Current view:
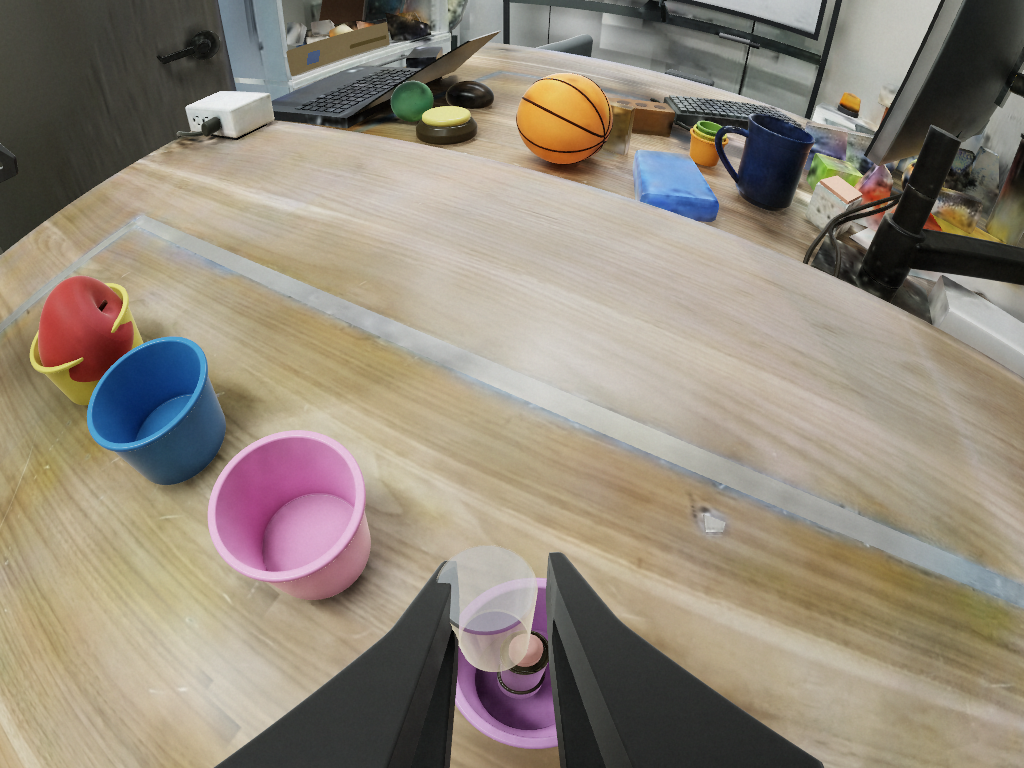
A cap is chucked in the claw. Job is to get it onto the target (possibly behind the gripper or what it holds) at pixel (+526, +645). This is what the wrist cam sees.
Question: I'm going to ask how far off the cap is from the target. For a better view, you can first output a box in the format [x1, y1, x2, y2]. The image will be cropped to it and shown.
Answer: [410, 580, 540, 710]
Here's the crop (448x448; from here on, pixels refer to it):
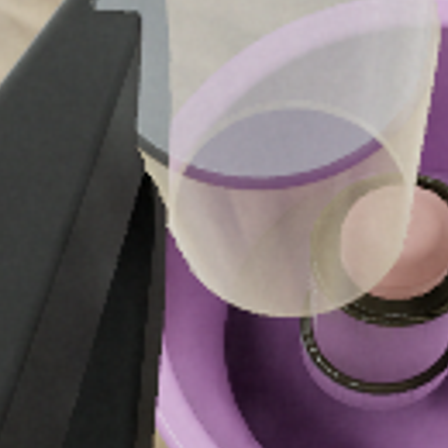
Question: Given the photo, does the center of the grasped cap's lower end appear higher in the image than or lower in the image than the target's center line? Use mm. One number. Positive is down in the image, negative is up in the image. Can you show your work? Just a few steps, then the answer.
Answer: Leading end at [291, 211], target at [402, 226]
Gap along the axis ≈ 1.2 mm
Pushed straight on, it lands at [291, 214]
Its miss has a component of 11.6 px up in the image
Scale that way ≈ 10.86 px/mm
Offset = 11.6 / 10.86 = 1.1 mm
Answer: -1.1
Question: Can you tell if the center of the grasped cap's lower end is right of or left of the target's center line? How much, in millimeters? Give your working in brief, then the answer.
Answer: Leading end at [291, 211], target at [402, 226]
Gap along the axis ≈ 1.2 mm
Pushed straight on, it lands at [291, 214]
Its miss has a component of 110.4 px left
Scale that way ≈ 11.6 px/mm
Offset = 110.4 / 11.6 = 9.5 mm
Answer: Left, 9.5 mm
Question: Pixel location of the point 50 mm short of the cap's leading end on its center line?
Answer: [279, 64]
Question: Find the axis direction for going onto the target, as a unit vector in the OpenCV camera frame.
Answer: [-0.03, 0.66, 0.75]
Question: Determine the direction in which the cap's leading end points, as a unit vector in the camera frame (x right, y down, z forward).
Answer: [-0.02, 0.63, 0.78]
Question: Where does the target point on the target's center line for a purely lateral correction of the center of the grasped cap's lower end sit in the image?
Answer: [402, 223]
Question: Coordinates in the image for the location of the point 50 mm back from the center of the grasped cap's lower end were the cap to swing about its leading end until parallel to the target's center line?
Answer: [289, 35]
